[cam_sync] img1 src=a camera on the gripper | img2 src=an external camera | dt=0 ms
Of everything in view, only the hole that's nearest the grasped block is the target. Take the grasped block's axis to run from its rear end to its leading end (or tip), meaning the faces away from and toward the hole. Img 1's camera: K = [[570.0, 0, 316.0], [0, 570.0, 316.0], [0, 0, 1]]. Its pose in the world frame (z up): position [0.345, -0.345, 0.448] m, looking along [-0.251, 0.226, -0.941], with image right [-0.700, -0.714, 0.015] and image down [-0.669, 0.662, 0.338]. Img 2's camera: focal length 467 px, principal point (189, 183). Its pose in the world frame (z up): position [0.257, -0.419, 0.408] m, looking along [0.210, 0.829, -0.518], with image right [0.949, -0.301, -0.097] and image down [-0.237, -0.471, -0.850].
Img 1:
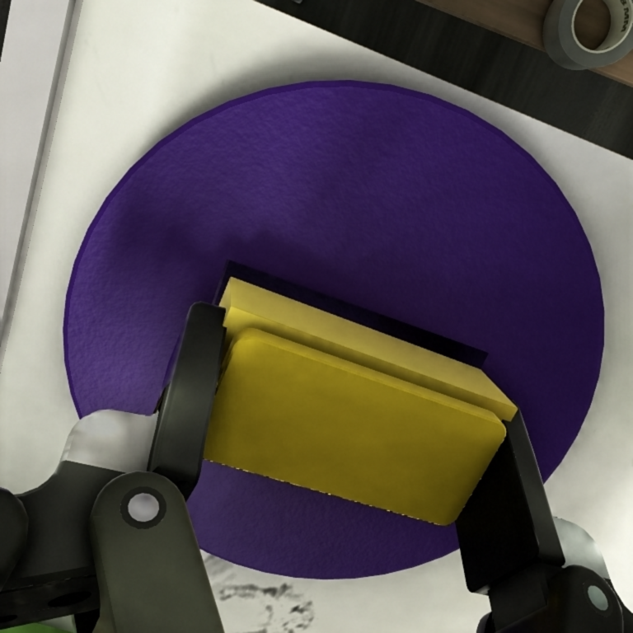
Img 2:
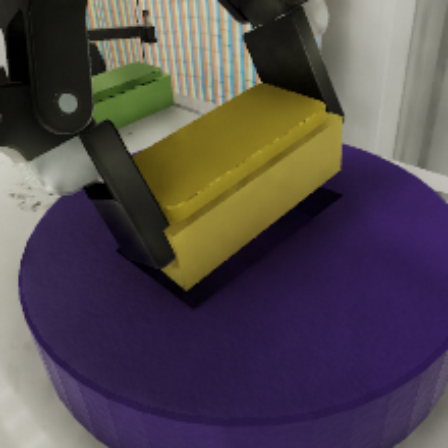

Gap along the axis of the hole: 7.4 mm
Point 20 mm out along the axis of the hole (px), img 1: (339, 410)
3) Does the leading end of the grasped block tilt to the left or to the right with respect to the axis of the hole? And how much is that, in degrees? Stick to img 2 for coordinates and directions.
3.4° right
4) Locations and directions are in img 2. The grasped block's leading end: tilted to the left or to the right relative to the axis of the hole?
Right
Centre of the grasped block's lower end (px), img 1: (335, 385)
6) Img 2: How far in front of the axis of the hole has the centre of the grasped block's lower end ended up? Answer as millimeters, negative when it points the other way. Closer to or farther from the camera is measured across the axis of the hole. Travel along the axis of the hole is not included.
-0.5
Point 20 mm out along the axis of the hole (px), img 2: (230, 165)
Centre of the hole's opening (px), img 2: (234, 221)
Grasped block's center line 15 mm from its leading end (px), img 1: (347, 418)
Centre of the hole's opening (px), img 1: (335, 370)
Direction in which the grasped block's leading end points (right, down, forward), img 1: [-0.14, -0.34, 0.93]
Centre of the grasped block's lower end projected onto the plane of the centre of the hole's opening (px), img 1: (333, 371)
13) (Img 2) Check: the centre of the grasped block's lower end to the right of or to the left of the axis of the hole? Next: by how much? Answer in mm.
0.2 mm left
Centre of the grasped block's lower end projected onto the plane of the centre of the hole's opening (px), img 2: (233, 220)
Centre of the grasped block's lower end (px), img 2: (232, 201)
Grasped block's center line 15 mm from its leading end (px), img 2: (226, 161)
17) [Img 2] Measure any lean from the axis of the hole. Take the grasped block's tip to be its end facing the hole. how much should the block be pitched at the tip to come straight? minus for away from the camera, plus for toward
+6.5°
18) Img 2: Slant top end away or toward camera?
away
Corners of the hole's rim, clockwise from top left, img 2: (114, 250), (261, 163), (343, 195), (193, 309)
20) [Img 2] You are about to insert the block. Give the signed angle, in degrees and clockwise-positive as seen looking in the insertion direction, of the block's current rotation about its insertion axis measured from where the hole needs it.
+3.0°
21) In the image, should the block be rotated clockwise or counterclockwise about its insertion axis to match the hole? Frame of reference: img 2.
counterclockwise
